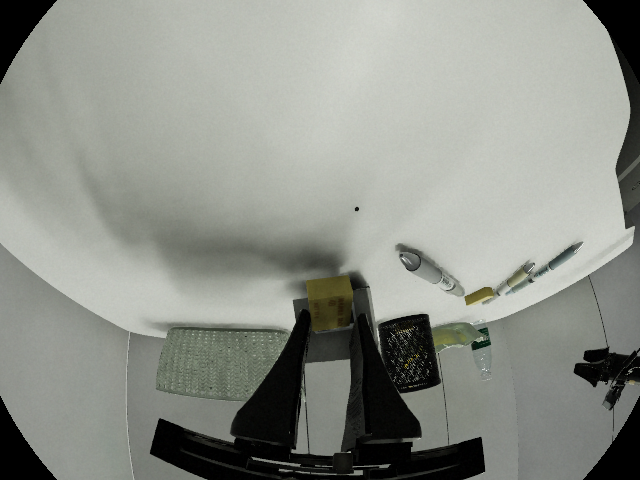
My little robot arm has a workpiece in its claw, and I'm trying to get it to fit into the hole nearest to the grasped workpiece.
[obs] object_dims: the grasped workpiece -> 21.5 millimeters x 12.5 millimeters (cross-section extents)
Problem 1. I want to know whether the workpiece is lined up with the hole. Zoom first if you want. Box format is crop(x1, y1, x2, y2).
crop(260, 270, 380, 390)
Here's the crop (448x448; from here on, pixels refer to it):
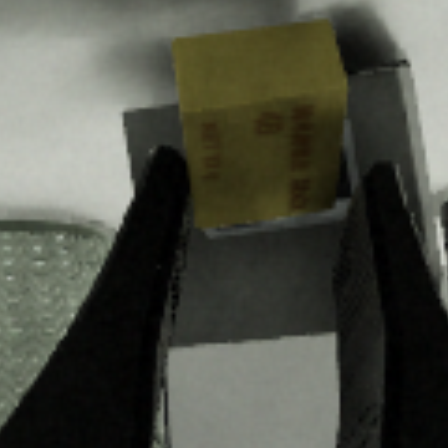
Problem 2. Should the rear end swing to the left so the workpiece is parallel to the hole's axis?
yes
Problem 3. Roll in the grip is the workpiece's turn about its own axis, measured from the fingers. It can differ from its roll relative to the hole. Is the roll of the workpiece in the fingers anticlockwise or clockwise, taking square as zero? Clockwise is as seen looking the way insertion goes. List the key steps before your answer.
Across its leading end, its midline runs from [191, 197] to [327, 177]
Square in the fingers, that would run from [190, 185] to [329, 189]
So it's rolled about 12° anticlockwise
Final answer: anticlockwise
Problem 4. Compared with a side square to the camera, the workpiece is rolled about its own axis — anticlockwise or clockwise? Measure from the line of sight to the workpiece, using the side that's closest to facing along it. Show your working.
Across its leading end, its midline runs from [191, 197] to [327, 177]
Square to the camera, that would run from [190, 188] to [329, 186]
So it's rolled about 9° anticlockwise
Final answer: anticlockwise
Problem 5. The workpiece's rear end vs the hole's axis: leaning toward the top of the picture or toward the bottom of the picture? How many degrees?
up, 37°
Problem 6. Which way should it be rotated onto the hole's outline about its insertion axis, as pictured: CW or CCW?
CW
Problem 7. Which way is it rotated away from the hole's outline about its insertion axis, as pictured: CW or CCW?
CCW
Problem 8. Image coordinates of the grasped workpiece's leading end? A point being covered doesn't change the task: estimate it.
[259, 188]
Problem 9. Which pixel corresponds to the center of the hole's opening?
[276, 179]
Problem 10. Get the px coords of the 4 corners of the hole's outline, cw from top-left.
[199, 144], [340, 123], [355, 213], [213, 231]
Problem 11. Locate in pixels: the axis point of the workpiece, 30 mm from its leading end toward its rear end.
[258, 73]
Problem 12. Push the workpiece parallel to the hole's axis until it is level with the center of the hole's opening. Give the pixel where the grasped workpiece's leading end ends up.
[272, 180]
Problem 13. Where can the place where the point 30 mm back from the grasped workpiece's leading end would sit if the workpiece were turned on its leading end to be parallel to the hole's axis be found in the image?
[208, 219]
